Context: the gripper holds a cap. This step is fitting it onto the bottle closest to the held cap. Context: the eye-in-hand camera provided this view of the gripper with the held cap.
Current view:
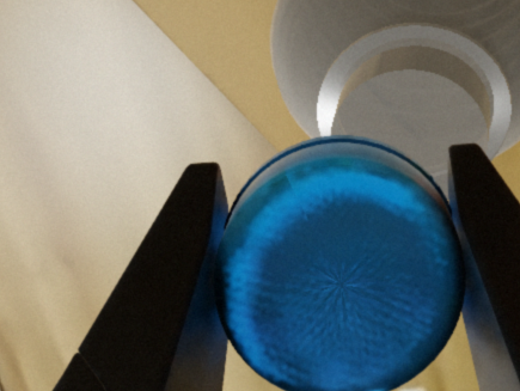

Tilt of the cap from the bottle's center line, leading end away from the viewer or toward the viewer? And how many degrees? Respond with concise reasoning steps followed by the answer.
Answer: Leading end at (341, 252)
10 mm back along its center line: (341, 271)
If it were straight, that would be at (336, 294)
The difference has a component of 21.3 px toward the viewer
At about 6.54 px/mm, that's 21.3 / 6.54 = 3.3 mm
Its rear end leans asin(3.3 / 10) = 19° that way, so its leading end points away from the viewer
Answer: away, 19°
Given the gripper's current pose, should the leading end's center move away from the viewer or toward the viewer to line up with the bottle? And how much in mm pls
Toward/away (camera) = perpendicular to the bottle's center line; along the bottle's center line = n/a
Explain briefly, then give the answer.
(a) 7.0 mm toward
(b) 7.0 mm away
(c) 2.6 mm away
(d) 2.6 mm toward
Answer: Leading end at (341, 252), bottle at (409, 141)
Gap along the axis ≈ 38.9 mm
Pushed straight on, it lands at (358, 122)
Its miss has a component of 14.0 px toward the viewer
Scale that way ≈ 5.39 px/mm
Offset = 14.0 / 5.39 = 2.6 mm
Answer: c
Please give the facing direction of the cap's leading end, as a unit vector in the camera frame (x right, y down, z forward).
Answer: [-0.07, -0.13, 0.99]
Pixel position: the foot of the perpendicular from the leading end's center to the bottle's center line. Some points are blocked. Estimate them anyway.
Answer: (404, 273)
